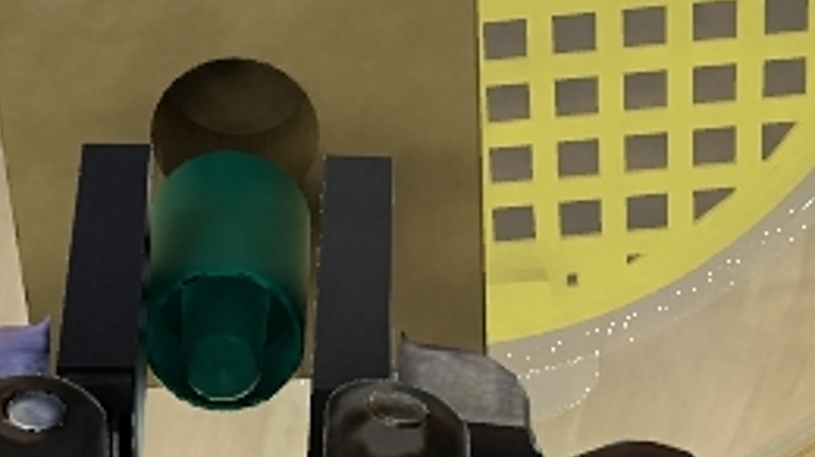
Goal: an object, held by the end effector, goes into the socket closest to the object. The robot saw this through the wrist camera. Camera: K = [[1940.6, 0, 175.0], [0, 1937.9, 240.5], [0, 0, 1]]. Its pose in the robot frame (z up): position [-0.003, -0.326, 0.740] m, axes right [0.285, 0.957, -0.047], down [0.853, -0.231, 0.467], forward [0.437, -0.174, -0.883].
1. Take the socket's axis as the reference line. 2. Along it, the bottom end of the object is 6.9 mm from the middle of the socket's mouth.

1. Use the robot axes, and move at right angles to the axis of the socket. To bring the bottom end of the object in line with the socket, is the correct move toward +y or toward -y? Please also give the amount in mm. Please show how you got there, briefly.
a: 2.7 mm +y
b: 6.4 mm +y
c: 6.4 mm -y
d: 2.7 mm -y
Move to the right ≈ 0.1 mm, along [0.31, 0.95, 0.00]
Move away from the viewer ≈ -8.4 mm, along [0.95, -0.31, 0.00]
y: 0.1 × 0.95 + -8.4 × -0.31 = 2.7 mm
Answer: a

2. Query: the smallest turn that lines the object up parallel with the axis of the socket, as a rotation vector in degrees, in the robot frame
[1, 4, 0]

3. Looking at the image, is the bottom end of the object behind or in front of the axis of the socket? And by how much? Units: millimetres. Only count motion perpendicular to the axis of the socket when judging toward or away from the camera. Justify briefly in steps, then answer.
Leading end at (229, 226), socket at (234, 135)
Gap along the axis ≈ 6.9 mm
Pushed straight in, it lands at (230, 199)
Its miss has a component of 64.0 px away from the viewer
Scale that way ≈ 7.64 px/mm
Offset = 64.0 / 7.64 = 8.4 mm
Answer: 8.4 mm behind

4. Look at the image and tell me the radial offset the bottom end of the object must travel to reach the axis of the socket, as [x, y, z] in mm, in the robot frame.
[-7.9, 2.8, 0.0]

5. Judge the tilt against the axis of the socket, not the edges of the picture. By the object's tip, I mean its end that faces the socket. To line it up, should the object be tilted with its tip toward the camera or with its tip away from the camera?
Tilt it 5° with its tip toward the camera.

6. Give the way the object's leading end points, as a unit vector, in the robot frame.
[0.08, -0.03, -1.00]

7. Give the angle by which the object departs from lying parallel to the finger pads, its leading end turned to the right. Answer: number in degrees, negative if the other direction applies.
-1

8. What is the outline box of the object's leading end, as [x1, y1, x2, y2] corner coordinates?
[148, 150, 310, 300]

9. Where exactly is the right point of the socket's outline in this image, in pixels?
(319, 139)

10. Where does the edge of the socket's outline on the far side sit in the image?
(231, 210)

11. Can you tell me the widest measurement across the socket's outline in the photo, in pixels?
169

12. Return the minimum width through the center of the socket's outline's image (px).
152

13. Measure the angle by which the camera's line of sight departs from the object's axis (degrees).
23

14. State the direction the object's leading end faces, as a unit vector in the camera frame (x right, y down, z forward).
[0.04, -0.39, 0.92]

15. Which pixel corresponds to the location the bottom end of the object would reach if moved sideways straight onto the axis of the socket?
(233, 161)

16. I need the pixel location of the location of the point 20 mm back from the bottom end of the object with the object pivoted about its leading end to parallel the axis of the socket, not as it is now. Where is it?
(225, 313)
